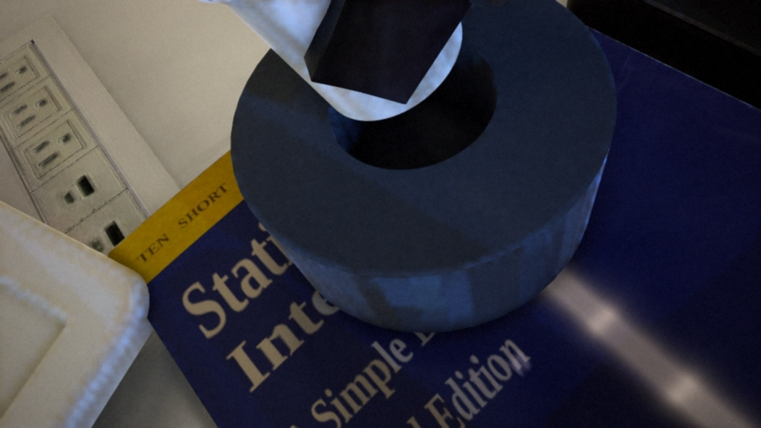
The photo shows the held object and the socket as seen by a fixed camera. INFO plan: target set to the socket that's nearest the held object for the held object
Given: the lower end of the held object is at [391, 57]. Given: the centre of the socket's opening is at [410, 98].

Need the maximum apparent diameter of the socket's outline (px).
172 px
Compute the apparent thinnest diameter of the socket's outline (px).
128 px
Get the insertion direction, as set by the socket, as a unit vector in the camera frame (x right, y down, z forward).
[0.20, 0.48, 0.85]
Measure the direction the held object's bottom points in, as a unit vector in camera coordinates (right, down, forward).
[0.45, 0.40, 0.80]
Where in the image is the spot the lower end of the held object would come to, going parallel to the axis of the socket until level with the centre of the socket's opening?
[399, 90]
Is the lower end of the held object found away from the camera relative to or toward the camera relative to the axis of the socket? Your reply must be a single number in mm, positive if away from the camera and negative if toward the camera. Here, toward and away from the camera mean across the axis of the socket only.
4
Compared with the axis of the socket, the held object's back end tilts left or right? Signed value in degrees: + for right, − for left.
-16
